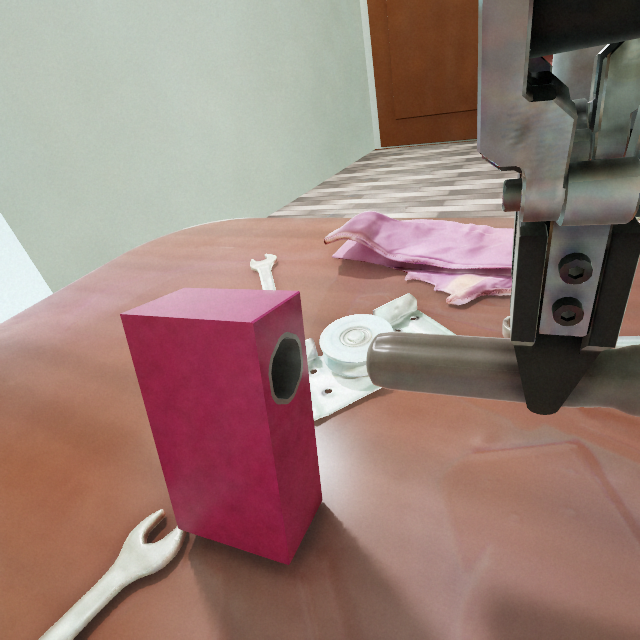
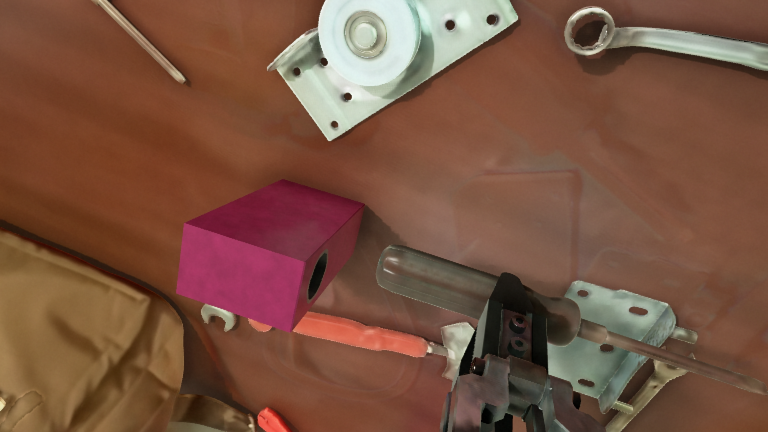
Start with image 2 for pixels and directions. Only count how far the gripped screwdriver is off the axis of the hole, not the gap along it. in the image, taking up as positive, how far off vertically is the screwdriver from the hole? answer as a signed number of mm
+13.9 mm
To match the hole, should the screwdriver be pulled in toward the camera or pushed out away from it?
Pushed out
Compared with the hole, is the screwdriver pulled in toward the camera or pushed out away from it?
Pulled in
